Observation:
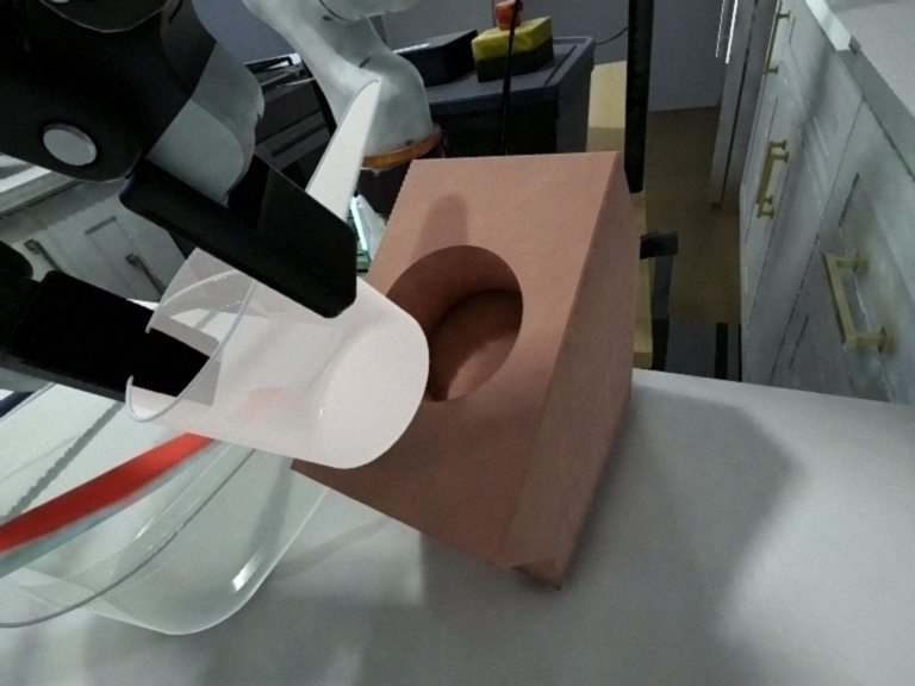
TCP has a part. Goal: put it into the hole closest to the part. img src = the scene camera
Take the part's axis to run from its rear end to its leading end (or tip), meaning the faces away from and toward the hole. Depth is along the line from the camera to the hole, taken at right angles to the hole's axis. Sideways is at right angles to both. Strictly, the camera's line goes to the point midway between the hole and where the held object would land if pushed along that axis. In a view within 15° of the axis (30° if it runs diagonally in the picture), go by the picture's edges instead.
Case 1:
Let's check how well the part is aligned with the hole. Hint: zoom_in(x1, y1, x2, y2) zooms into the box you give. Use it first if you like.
zoom_in(90, 176, 600, 686)
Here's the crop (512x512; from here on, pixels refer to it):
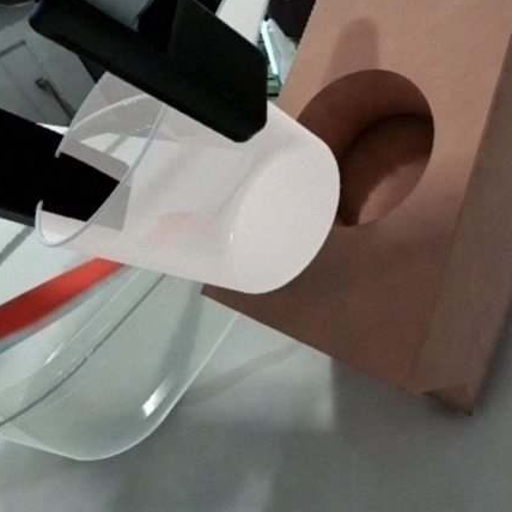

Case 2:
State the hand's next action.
Tilt the part's rear end 13 deg to the near side, pivoting on its leading end. Shift the part 26 mm toward the top of the picture and 4 mm to the near side. Then push it straight in.
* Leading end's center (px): x=282, y=212
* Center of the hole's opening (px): x=353, y=143
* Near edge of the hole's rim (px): x=421, y=177
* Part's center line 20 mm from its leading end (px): x=220, y=183
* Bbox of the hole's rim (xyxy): [284, 69, 434, 226]
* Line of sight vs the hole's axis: 37 deg
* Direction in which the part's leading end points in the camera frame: [0.60, 0.41, 0.68]
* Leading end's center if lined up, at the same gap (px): x=342, y=135
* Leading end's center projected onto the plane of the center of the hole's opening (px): x=295, y=218
